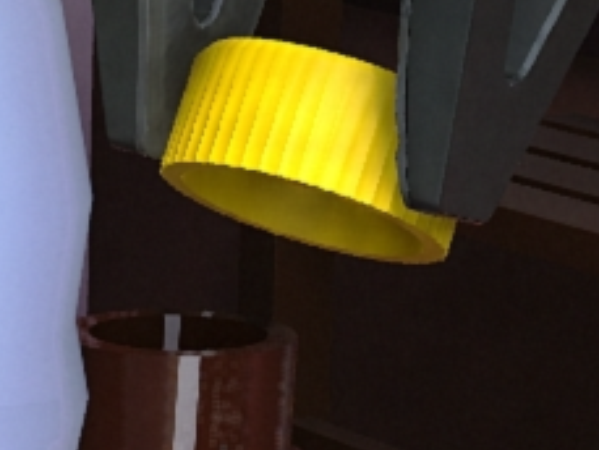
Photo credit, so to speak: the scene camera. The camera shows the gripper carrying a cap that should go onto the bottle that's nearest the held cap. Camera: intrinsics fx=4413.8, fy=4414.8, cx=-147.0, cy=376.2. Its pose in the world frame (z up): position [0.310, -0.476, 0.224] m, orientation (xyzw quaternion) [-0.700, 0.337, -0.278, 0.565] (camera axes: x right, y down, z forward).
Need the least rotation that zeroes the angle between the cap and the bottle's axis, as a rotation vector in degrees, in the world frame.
[-2, -26, 0]
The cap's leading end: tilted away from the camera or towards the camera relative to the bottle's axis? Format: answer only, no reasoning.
towards
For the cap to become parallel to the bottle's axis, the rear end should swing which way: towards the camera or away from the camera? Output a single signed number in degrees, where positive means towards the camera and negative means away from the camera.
21.2
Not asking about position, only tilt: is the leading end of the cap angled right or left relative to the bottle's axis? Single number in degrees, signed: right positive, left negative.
-15.3
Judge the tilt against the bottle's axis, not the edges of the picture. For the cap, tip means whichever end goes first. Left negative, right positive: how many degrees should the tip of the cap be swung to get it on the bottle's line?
15.3°
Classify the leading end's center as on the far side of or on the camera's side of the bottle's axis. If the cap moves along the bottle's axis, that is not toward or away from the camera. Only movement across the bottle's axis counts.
camera's side
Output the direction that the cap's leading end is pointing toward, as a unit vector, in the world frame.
[-0.44, 0.03, -0.90]
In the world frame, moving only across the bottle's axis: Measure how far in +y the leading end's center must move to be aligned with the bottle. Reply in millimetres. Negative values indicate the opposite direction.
12
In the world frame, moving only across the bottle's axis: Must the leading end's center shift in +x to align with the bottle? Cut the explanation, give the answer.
no
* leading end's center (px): (302, 213)
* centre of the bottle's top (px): (178, 332)
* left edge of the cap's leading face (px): (159, 171)
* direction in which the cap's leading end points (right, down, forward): [-0.30, 0.94, -0.13]
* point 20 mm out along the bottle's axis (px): (182, 145)
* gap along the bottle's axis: 13 mm
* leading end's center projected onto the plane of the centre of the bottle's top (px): (298, 339)
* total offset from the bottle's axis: 13 mm
